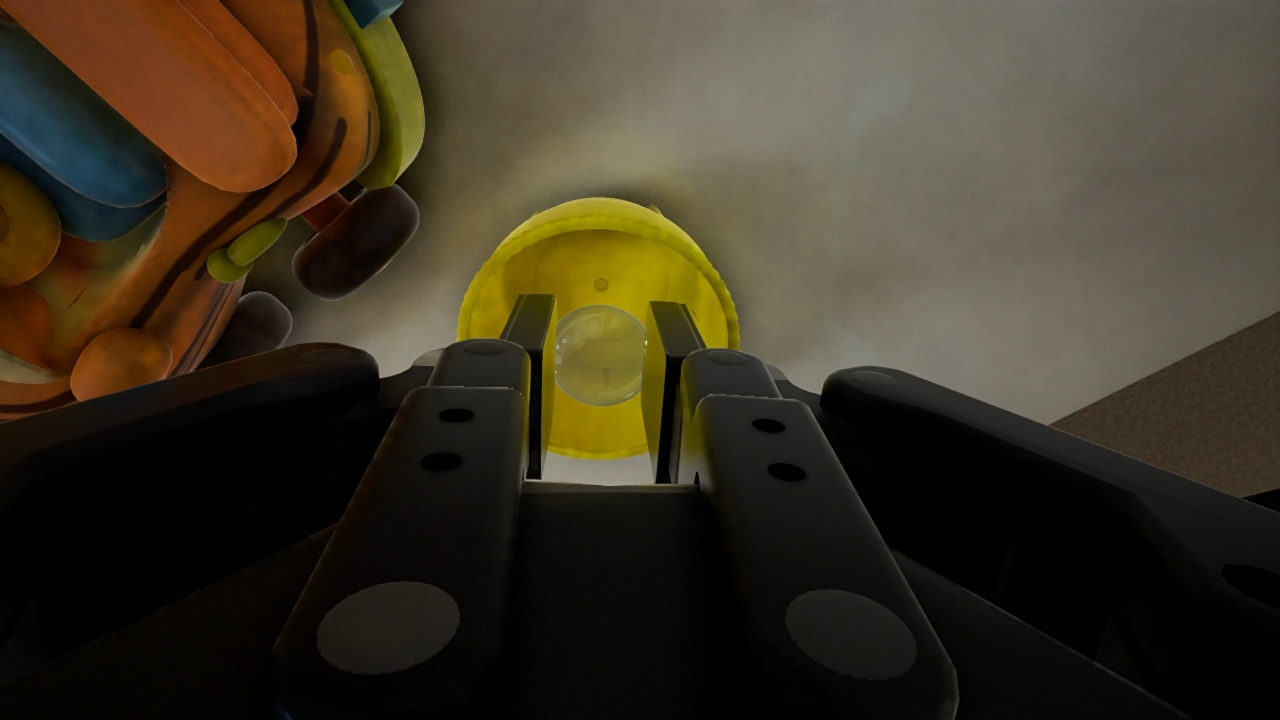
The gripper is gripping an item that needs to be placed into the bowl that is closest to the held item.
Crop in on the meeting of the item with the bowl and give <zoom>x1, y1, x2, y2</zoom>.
<zoom>400, 80, 950, 630</zoom>
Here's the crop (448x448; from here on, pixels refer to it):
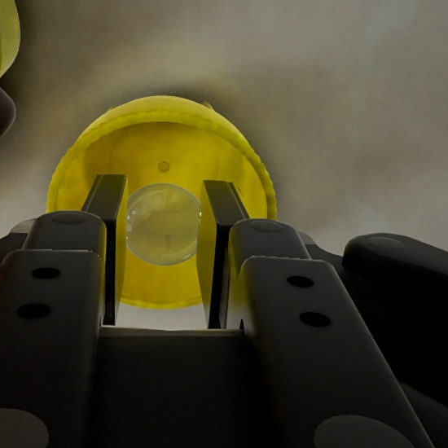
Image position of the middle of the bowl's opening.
[162, 222]
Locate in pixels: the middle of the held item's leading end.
[163, 221]
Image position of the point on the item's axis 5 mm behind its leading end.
[163, 229]
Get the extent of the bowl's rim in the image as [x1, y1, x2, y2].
[55, 122, 267, 304]
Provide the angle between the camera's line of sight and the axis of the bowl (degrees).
31°
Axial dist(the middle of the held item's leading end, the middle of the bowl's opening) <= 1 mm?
No
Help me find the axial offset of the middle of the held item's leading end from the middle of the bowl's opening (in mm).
4.4 mm
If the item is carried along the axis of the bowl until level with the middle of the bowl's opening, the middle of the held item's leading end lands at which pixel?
[163, 212]
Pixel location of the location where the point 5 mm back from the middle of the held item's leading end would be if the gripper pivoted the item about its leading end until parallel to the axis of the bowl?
[163, 231]
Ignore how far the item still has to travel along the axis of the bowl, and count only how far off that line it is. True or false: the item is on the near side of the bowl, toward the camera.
True
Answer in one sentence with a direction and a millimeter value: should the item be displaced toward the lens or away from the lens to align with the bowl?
It should be displaced 2.9 mm away from the lens.
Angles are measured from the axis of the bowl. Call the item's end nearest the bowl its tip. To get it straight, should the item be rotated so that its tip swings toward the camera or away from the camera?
Toward the camera
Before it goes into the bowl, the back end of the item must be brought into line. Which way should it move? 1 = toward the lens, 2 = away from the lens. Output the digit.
2
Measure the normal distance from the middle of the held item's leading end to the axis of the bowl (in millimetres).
2.9 mm
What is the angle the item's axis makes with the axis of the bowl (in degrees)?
7°
